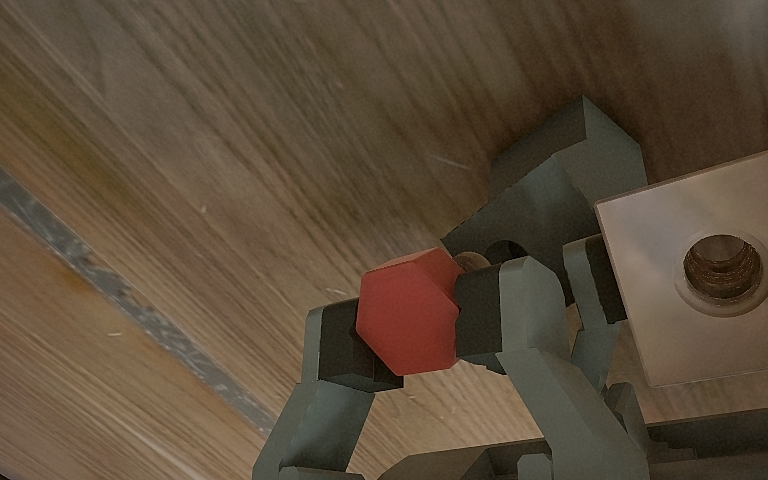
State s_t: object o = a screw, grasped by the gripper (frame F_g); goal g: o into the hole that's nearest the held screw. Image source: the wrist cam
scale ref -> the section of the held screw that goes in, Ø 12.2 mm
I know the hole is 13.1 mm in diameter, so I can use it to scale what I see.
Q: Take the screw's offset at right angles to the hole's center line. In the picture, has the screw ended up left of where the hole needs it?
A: Yes
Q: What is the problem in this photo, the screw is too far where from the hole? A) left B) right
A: A
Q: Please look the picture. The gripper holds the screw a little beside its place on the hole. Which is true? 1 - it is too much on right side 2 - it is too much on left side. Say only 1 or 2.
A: 2
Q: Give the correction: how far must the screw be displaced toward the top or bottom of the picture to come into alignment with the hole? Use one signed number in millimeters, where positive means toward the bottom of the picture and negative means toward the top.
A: +1.0 mm
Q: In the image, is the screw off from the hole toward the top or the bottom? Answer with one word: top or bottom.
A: top
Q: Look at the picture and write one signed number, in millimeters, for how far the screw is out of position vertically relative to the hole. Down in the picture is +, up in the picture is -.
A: -1.0 mm
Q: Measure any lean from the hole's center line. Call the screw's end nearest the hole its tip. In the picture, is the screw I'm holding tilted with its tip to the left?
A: No
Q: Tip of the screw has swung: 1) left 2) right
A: 2
